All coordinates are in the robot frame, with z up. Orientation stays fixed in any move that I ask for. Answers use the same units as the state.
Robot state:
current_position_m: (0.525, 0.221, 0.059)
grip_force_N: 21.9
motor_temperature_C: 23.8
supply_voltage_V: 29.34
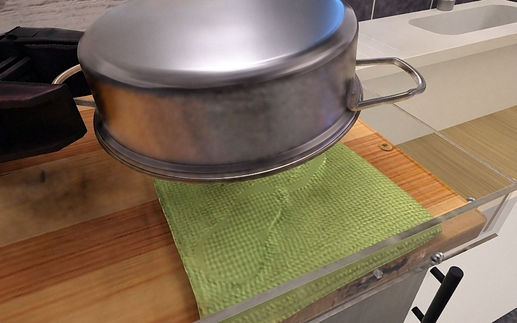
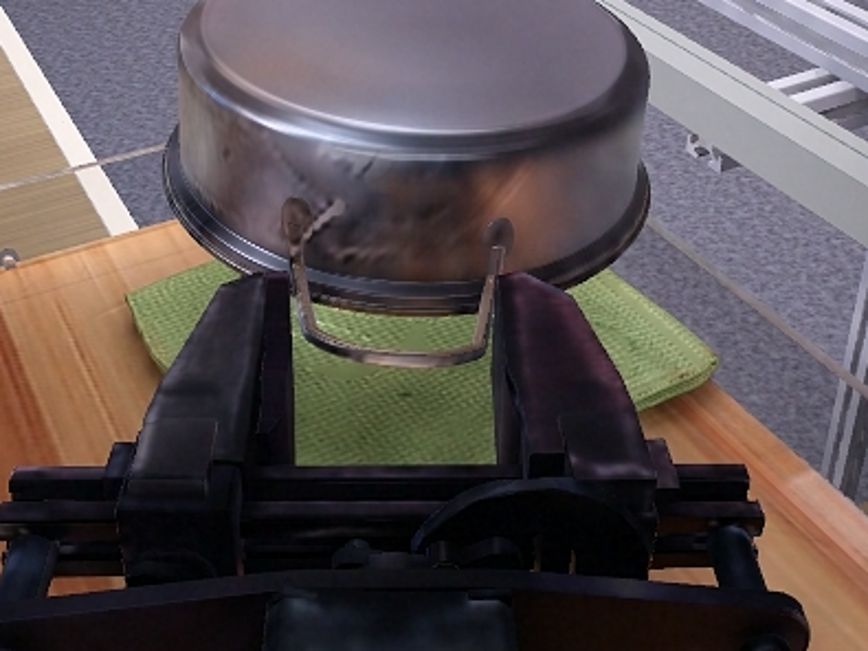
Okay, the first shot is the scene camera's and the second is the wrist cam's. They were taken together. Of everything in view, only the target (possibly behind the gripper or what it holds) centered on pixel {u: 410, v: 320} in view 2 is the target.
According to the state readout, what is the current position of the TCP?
(0.525, 0.221, 0.059)

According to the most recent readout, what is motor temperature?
23.8 C

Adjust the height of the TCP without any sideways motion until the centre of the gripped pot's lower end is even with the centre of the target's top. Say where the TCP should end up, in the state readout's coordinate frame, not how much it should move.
(0.525, 0.221, 0.007)
